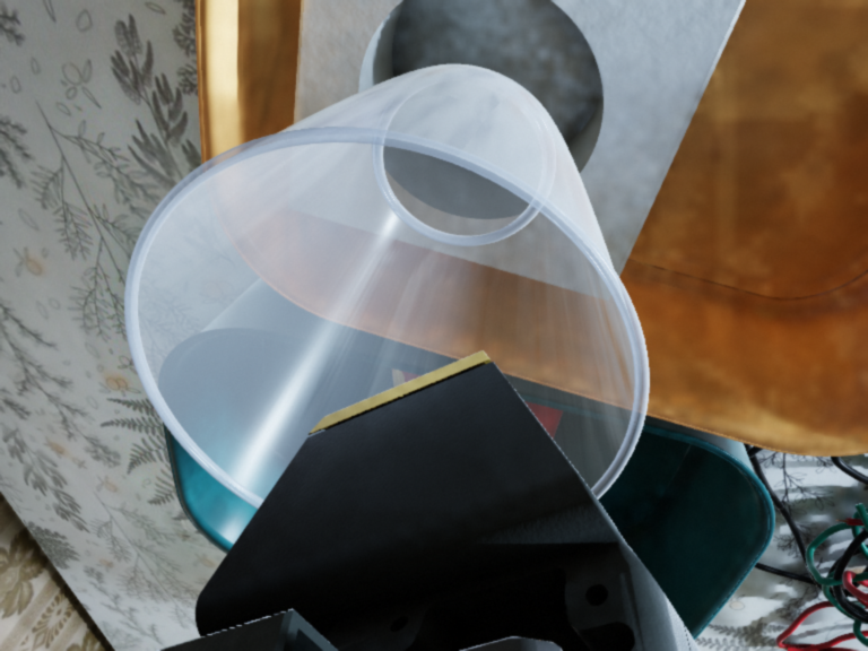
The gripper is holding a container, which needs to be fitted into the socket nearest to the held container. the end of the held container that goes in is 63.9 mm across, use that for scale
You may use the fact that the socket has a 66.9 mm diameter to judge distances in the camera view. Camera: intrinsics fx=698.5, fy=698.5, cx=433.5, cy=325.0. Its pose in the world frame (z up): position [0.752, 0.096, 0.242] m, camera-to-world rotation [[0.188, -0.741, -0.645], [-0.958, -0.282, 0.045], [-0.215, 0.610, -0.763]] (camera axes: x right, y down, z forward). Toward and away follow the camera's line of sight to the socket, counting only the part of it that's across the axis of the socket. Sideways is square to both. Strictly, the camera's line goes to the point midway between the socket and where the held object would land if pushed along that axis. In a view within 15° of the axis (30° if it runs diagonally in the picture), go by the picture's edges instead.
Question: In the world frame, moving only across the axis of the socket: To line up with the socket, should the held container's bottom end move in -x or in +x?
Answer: +x

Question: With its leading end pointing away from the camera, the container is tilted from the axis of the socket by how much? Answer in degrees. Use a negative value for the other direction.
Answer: 4

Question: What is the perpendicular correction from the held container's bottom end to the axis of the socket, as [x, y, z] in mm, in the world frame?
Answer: [9.0, 0.5, 0.0]

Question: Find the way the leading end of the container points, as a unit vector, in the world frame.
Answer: [-0.07, 0.02, -1.00]

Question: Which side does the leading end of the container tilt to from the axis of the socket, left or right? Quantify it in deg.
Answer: 1 deg left

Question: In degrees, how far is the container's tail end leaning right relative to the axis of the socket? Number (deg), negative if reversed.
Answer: 1

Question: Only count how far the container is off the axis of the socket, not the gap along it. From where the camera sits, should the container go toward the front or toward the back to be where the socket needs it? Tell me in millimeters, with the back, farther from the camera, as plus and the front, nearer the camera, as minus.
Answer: -8.8 mm

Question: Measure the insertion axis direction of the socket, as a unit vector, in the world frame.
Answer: [0.00, 0.00, -1.00]

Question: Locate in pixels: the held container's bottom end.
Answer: (462, 161)

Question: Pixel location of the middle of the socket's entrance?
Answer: (477, 110)

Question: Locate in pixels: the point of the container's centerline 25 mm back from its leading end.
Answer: (447, 200)

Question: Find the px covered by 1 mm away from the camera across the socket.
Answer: 3.5

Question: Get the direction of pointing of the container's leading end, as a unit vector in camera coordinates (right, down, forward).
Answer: [0.18, -0.56, 0.81]

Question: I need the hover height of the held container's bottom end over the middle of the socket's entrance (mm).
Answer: 12.9

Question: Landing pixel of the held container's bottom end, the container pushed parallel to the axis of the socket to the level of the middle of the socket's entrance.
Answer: (471, 141)
